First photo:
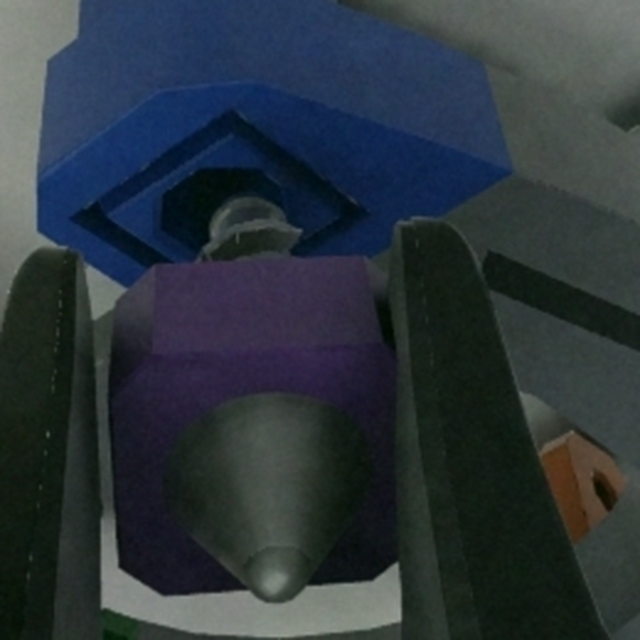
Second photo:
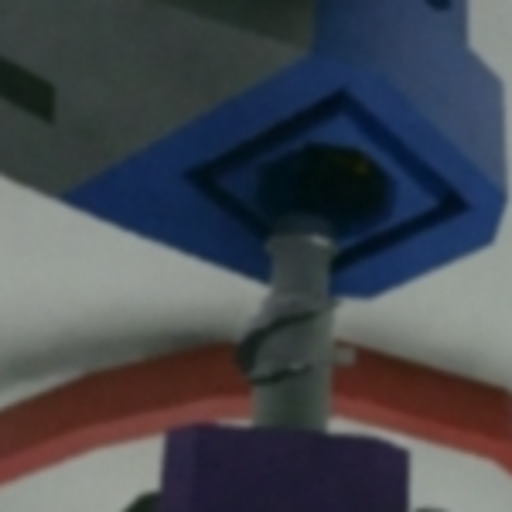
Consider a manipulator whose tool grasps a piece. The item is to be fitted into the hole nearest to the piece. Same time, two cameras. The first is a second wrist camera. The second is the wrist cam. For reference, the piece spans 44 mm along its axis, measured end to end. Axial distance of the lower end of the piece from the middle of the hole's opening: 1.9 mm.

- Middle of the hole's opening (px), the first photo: [225, 217]
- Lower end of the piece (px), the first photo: [247, 214]
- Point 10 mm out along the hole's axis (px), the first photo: [229, 303]
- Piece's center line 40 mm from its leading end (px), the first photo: [274, 541]
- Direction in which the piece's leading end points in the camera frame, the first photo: [-0.12, -0.41, 0.91]
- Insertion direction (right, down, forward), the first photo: [-0.11, -0.66, 0.75]
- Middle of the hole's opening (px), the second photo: [325, 192]
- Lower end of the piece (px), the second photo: [303, 222]
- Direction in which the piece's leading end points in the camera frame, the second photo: [0.08, -0.87, 0.48]
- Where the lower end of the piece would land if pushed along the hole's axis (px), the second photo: [305, 207]
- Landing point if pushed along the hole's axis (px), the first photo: [245, 199]
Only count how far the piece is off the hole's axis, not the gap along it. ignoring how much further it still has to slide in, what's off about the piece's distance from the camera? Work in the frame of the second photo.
it's too far
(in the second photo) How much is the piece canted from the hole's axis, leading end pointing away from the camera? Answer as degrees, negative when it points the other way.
-17
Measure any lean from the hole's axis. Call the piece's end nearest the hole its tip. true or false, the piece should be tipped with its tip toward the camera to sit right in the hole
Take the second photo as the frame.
false
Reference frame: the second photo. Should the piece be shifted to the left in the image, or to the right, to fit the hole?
It should be shifted to the right.
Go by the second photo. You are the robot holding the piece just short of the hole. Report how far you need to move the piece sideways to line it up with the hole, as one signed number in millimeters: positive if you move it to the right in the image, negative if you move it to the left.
+2 mm
